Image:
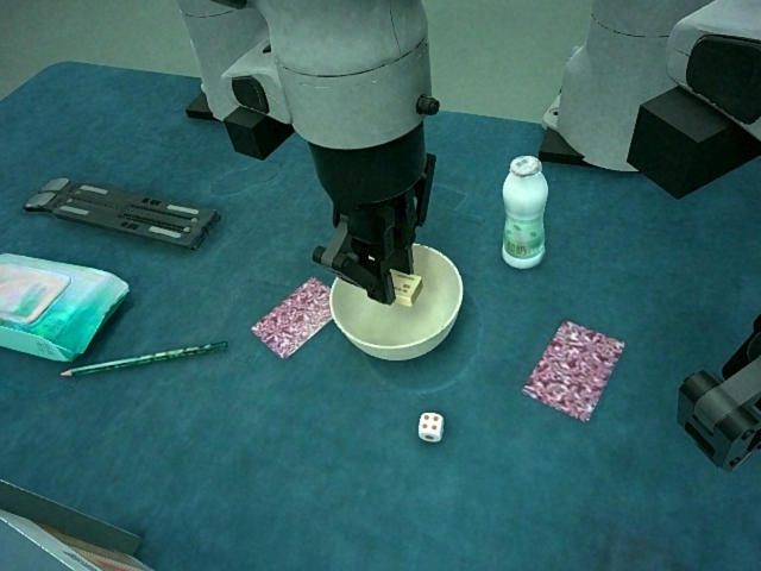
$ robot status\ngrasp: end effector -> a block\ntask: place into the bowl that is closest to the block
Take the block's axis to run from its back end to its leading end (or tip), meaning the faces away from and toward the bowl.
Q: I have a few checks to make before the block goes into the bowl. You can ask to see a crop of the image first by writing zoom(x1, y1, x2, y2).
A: zoom(290, 180, 500, 390)
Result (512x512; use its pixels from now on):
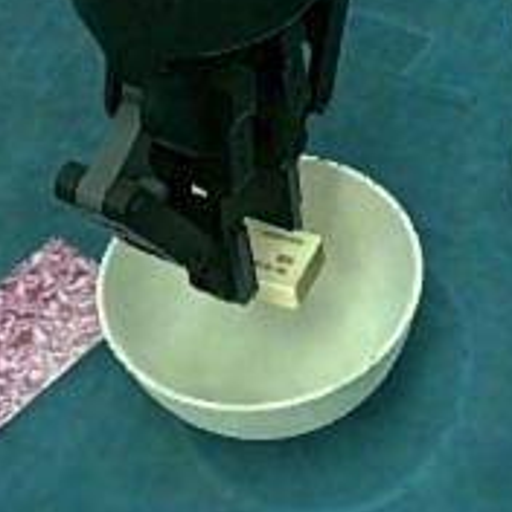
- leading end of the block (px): (258, 270)
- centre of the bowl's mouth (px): (256, 271)
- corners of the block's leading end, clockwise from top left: (220, 231), (328, 259), (298, 313), (188, 282)
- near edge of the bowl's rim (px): (283, 399)
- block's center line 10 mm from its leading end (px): (254, 252)
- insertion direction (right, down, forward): [0.15, 0.63, 0.76]
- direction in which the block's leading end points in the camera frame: [0.16, 0.64, 0.75]
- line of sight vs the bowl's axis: 39 degrees
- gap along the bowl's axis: 2.2 mm
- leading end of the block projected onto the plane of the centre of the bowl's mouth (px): (259, 274)
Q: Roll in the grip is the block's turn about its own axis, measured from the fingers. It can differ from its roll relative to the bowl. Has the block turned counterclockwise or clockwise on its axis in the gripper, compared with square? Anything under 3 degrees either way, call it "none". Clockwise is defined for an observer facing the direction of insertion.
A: counterclockwise
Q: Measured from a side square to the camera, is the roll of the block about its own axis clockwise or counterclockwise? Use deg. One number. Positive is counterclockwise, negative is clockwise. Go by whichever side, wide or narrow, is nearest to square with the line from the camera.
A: -35
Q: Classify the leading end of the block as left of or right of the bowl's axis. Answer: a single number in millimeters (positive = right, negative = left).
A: 0.5
